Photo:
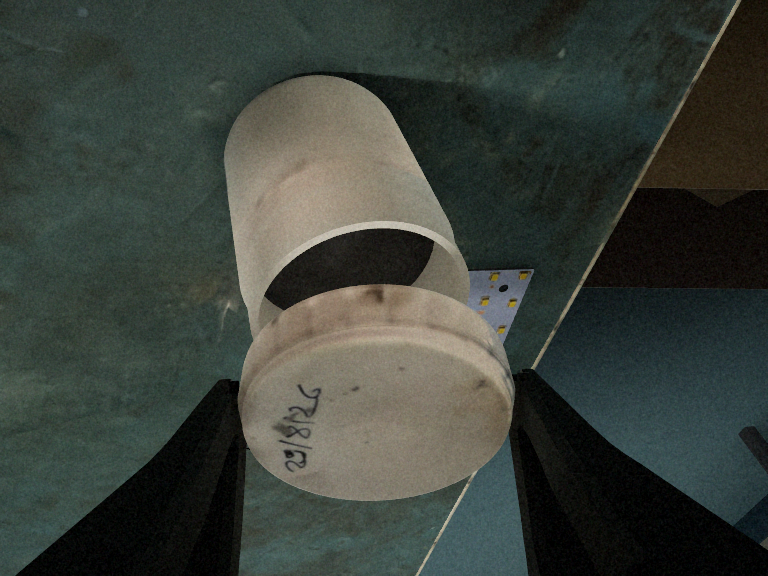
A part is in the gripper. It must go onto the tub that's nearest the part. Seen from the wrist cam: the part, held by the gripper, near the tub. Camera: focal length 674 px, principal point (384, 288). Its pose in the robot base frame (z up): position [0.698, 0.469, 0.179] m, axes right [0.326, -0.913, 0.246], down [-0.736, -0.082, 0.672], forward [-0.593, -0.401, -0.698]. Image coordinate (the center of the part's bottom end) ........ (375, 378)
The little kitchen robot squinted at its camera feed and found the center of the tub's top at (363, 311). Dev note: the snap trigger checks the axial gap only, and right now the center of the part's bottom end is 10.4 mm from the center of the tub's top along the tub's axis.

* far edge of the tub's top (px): (383, 376)

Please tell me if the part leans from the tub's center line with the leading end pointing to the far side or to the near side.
far side
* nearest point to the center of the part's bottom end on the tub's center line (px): (373, 343)
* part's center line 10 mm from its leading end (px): (377, 412)

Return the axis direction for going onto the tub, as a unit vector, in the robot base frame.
[0.00, 0.00, -1.00]

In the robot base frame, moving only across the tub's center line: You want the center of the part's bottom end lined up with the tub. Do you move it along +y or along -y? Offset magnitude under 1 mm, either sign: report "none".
+y

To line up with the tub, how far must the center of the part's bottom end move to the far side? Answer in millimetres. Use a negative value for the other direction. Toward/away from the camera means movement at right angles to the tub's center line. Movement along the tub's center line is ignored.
-13
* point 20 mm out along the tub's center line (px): (384, 375)
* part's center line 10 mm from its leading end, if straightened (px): (386, 411)

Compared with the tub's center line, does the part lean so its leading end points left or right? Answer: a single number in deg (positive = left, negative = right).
-11

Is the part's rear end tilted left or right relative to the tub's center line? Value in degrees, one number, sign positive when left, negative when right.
11

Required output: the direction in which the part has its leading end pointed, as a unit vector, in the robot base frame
[0.05, -0.19, -0.98]
